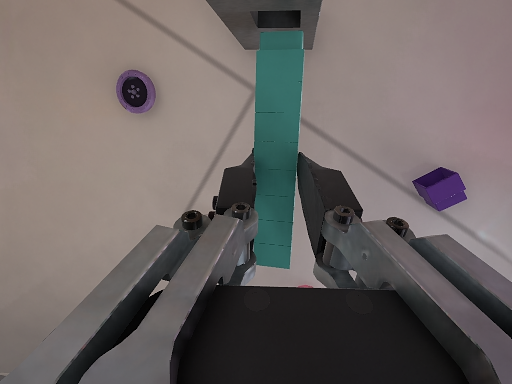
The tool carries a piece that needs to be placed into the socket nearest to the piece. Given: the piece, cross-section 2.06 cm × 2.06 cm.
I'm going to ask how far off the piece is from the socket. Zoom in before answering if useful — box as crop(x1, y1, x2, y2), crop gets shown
crop(120, 0, 420, 300)
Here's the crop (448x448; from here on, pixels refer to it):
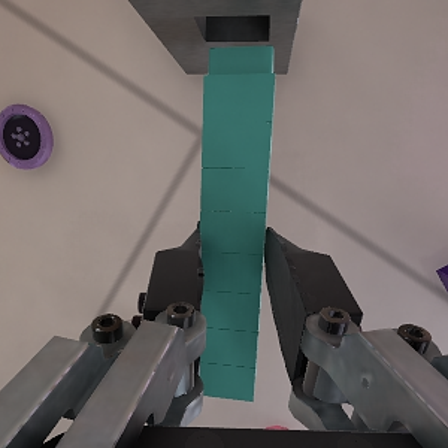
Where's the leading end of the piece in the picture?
(243, 57)
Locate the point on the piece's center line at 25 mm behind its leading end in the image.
(239, 143)
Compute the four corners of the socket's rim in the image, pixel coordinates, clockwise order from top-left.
(193, 16), (269, 15), (269, 41), (205, 42)
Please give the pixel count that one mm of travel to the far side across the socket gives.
1.1
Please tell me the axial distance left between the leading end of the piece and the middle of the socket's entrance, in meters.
0.0101
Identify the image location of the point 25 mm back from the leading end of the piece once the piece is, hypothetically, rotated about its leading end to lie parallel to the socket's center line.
(238, 143)
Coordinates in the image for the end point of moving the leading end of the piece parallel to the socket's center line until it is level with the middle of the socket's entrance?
(245, 19)
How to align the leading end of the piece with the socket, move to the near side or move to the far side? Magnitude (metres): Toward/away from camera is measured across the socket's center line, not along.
0.0089 m to the far side
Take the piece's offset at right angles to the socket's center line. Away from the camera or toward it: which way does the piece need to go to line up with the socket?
away
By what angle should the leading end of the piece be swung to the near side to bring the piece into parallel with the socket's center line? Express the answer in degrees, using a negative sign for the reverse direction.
3
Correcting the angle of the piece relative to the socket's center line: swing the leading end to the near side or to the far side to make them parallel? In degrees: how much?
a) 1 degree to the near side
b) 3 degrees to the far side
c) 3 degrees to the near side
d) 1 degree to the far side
c
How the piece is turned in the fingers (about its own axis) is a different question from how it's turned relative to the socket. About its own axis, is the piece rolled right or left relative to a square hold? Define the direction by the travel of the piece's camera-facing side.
left
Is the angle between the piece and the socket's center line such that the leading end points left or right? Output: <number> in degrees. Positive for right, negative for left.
-1
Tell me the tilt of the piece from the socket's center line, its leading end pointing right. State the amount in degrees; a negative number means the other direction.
-1
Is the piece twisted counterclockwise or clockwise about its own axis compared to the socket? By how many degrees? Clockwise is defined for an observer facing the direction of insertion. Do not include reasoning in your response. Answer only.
1 degree counterclockwise
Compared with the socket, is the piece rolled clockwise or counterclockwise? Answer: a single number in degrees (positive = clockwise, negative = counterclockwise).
-1
